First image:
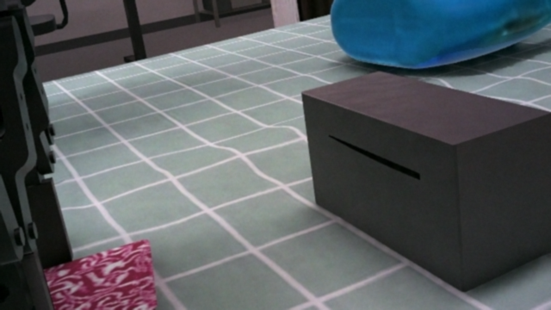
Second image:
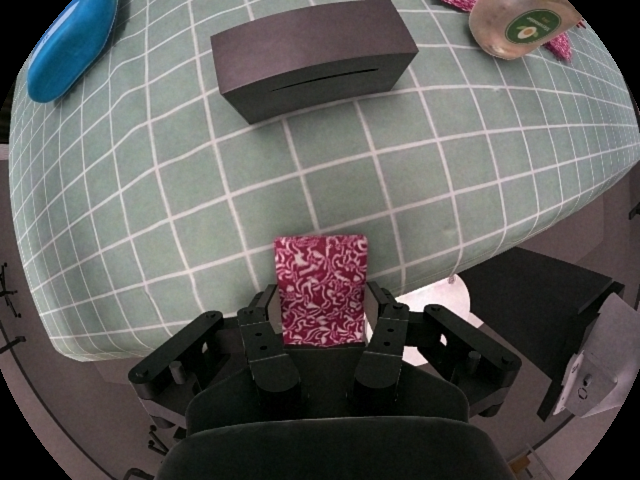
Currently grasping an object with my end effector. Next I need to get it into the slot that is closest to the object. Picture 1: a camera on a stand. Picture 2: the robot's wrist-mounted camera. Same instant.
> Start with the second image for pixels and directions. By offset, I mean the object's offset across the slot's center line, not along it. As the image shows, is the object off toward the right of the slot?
No

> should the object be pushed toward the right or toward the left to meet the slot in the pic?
toward the right

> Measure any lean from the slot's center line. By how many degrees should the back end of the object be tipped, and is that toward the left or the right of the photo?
14.3°, toward the right.

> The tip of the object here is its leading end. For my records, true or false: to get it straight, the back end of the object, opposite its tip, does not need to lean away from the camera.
True

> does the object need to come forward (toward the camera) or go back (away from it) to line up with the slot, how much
forward, 26 mm
